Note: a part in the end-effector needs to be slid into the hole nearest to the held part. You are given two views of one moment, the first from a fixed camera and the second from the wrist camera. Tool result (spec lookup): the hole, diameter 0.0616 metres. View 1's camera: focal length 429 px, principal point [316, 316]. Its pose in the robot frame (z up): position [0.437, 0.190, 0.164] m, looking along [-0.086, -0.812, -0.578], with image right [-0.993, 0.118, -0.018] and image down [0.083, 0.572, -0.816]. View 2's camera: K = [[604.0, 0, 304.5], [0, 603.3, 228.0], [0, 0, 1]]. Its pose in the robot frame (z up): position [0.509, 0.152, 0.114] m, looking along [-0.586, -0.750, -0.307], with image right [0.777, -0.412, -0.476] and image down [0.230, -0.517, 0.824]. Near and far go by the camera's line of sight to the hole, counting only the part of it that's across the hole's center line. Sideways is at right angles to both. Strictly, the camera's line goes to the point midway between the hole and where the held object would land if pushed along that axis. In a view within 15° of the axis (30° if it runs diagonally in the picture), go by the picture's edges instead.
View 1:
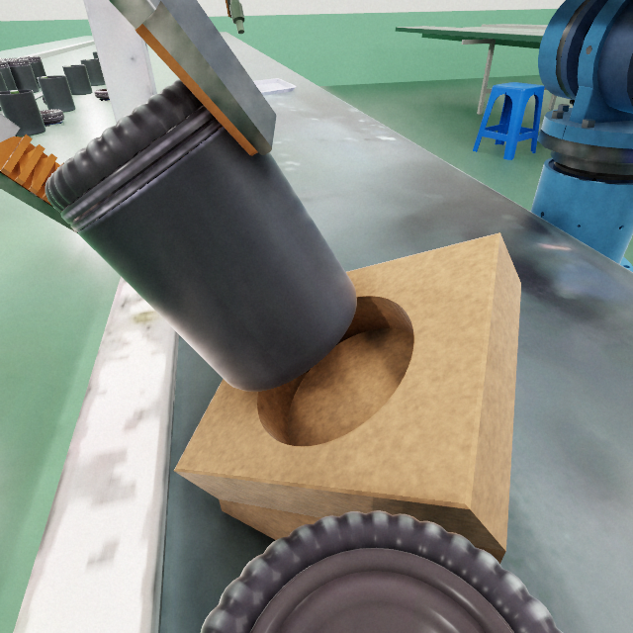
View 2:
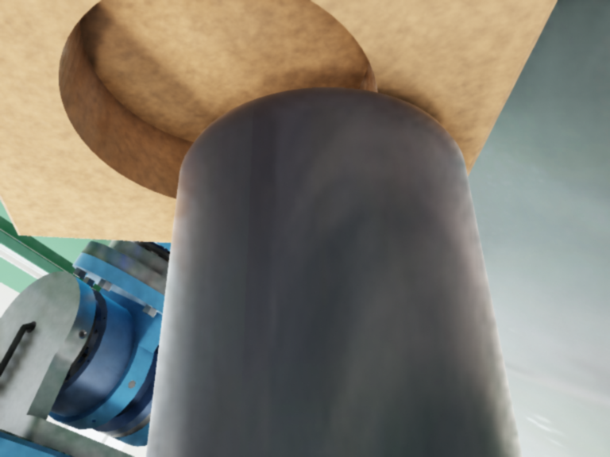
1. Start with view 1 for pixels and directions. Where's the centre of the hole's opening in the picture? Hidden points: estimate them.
[329, 362]
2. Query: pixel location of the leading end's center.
[292, 334]
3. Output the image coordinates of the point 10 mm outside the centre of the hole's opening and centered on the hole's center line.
[313, 344]
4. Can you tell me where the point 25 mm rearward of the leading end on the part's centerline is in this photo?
[254, 286]
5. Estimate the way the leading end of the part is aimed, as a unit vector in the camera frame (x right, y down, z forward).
[0.53, 0.71, 0.47]
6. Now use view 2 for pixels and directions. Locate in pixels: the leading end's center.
[321, 175]
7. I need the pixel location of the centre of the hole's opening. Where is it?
[222, 114]
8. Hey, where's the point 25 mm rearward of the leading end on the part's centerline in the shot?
[325, 279]
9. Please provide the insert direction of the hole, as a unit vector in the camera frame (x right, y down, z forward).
[-0.01, -0.82, 0.57]
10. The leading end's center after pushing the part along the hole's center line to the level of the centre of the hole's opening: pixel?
[321, 166]
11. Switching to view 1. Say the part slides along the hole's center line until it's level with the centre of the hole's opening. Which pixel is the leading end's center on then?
[296, 338]
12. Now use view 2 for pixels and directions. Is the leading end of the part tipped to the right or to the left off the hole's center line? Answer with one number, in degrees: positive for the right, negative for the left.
-0.8
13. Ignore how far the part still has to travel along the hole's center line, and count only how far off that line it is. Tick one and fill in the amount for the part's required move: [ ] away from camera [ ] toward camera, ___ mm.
Toward camera, 14.8 mm
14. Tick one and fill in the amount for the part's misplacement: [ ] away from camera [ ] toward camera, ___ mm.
Away from camera, 14.8 mm
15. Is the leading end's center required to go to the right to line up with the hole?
No
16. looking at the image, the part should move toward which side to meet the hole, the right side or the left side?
the left side
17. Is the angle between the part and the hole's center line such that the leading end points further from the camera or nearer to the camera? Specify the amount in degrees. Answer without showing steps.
5.0° nearer
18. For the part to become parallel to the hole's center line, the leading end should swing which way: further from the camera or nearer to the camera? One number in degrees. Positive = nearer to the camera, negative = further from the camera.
-5.0
